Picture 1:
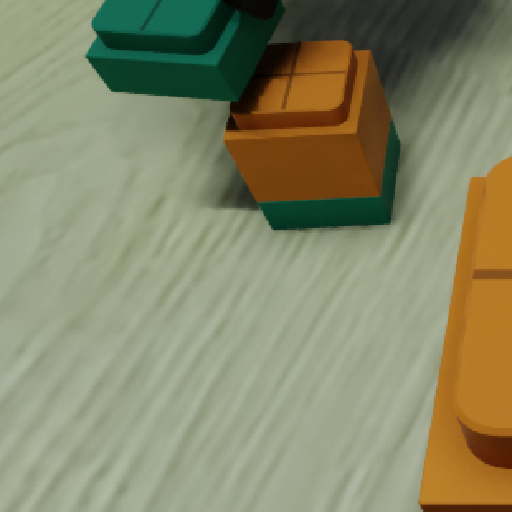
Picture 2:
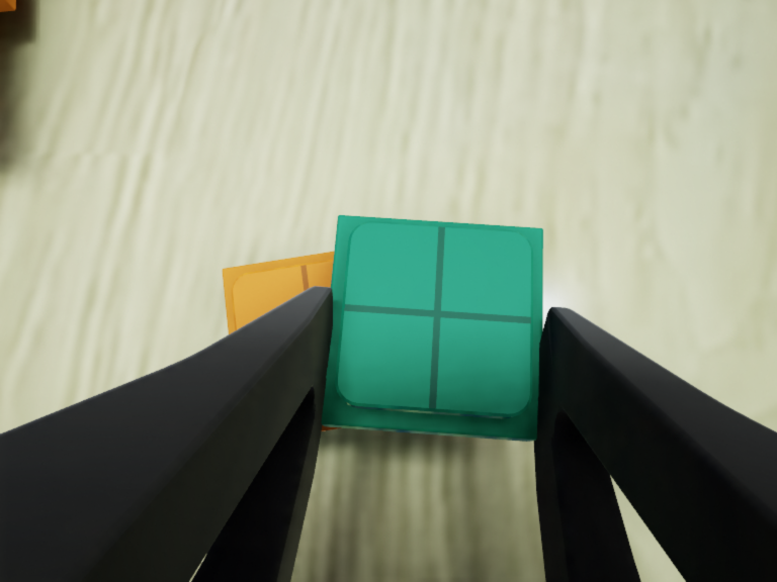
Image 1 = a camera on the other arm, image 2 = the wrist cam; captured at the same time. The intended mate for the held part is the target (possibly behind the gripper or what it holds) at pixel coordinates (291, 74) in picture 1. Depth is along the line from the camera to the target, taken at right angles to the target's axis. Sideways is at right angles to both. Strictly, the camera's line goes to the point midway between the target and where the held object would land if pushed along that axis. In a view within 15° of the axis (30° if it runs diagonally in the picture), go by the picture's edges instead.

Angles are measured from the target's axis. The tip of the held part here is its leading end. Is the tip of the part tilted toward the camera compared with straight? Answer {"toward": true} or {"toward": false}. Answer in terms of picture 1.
{"toward": false}

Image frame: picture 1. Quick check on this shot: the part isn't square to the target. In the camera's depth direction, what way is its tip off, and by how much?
Away from the camera, 3°

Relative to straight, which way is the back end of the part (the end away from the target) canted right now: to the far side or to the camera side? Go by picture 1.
Camera side

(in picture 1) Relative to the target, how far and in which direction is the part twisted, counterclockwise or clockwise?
It's twisted 13° clockwise.

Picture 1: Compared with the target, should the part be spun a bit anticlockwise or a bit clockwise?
anticlockwise

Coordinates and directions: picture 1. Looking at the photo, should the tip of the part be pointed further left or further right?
It should be pointed further left.

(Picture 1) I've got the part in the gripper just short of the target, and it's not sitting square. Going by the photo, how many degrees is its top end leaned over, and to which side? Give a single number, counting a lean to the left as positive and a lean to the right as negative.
4°

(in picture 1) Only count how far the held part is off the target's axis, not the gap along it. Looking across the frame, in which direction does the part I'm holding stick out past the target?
To the left.

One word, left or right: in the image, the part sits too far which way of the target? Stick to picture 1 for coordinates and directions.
left

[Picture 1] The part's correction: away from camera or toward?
Toward the camera.
